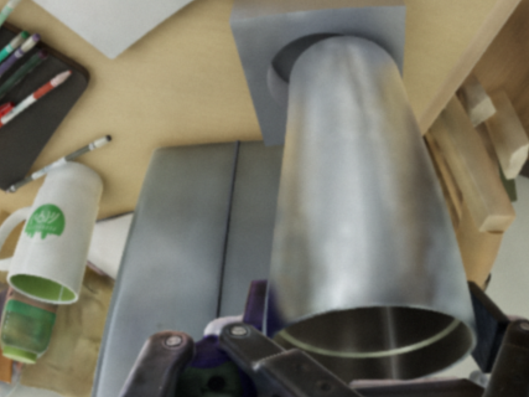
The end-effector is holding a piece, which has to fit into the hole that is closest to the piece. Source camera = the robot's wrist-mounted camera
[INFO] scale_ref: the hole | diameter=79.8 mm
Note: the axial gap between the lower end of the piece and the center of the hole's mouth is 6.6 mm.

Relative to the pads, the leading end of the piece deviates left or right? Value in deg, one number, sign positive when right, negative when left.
2
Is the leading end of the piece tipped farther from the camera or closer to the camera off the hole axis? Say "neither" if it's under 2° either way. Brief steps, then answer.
If it were straight, the piece would be seen about 38° from end-on
It's seen about 30° from end-on
Its rear end leans 38 - 30 = 8° closer to the camera, so its leading end points farther from the camera
=> Farther
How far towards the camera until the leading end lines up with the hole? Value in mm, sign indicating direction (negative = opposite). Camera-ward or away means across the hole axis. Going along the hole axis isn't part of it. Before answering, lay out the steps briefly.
Leading end at (345, 84), hole at (325, 81)
Gap along the axis ≈ 6.6 mm
Pushed straight in, it lands at (344, 78)
Its miss has a component of 1.0 px closer to the camera
Scale that way ≈ 1.12 px/mm
Offset = 1.0 / 1.12 = 0.9 mm
=> -0.9
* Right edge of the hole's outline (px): (382, 76)
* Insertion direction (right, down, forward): [0.04, -0.90, 0.42]
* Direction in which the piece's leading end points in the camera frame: [0.07, -0.84, 0.55]
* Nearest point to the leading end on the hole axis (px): (325, 86)
